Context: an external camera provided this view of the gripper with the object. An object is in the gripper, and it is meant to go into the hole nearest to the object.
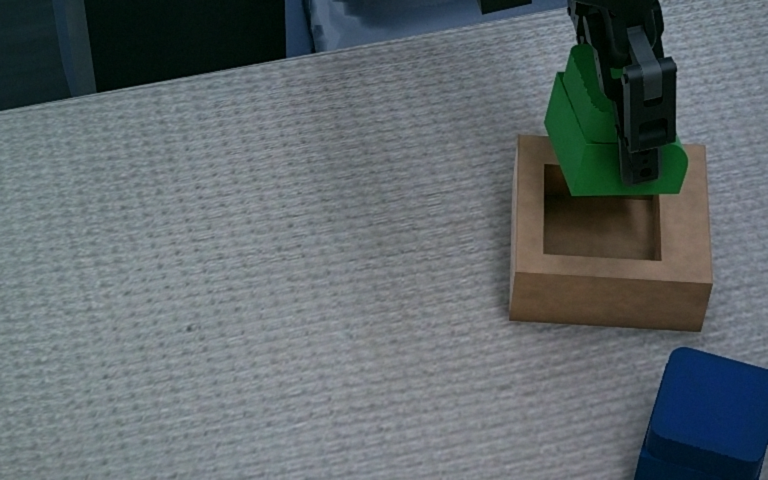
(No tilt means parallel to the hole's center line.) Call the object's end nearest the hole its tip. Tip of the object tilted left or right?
Left
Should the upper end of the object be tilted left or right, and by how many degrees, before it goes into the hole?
Left, 5 degrees
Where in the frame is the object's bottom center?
[610, 157]
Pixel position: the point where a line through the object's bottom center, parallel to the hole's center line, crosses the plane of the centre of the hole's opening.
[603, 198]
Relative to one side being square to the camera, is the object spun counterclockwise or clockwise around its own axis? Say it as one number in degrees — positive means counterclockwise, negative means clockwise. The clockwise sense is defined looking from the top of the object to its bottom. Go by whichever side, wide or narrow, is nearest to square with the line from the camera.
26
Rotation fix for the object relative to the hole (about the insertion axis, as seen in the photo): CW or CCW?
CW
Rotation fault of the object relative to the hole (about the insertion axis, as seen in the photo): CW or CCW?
CCW
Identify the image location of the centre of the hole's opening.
[601, 211]
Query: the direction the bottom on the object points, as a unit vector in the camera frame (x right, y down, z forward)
[-0.14, 0.73, 0.66]
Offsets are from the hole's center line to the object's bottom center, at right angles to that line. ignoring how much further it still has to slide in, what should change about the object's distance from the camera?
make it closer
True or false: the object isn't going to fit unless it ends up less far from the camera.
True
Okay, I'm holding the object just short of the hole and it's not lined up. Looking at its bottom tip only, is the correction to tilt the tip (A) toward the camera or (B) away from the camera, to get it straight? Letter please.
B
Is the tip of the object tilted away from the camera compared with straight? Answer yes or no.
no
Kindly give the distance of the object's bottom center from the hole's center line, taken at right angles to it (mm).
9.8 mm
